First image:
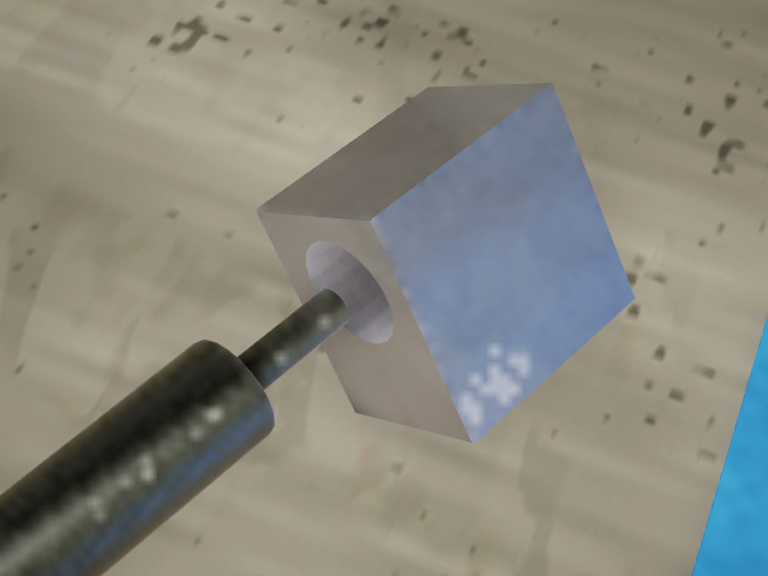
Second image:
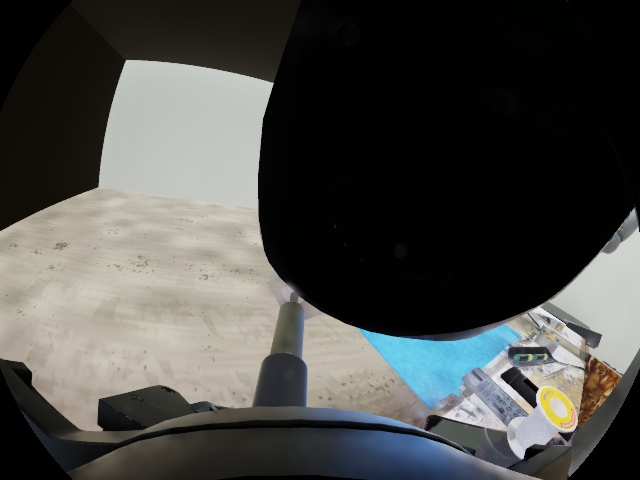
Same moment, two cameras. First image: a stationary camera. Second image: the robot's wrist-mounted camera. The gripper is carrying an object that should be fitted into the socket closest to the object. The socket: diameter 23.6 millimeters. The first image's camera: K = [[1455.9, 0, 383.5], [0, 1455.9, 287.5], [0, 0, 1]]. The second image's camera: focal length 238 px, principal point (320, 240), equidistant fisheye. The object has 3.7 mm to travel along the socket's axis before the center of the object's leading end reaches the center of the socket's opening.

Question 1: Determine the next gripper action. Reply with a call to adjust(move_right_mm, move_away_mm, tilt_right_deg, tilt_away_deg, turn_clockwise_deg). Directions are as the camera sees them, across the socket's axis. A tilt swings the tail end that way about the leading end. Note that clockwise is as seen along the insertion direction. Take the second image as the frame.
adjust(-0.2, -0.3, 1, -3, 0)
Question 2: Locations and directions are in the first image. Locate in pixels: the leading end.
(336, 304)
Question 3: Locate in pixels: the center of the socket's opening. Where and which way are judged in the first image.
(348, 292)
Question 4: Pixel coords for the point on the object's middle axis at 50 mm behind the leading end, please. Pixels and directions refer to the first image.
(135, 467)
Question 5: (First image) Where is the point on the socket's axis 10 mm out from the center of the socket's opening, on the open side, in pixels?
(312, 321)
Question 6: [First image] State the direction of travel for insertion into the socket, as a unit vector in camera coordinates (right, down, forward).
[0.69, -0.54, 0.48]
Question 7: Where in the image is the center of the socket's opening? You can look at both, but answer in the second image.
(294, 293)
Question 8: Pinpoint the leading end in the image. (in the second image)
(294, 295)
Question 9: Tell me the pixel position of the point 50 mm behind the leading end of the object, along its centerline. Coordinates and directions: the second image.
(289, 329)
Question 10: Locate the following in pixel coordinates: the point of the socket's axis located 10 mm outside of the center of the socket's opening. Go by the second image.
(294, 298)
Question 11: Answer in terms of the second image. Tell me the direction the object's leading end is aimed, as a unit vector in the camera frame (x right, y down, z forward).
[-0.01, -0.33, 0.94]
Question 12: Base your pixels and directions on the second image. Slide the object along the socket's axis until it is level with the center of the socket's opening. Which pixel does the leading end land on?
(294, 293)
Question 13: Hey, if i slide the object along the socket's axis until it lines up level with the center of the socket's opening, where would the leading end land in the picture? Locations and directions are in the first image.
(349, 294)
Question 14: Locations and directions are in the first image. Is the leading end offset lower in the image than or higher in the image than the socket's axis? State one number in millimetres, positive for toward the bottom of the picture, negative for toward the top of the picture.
0.3
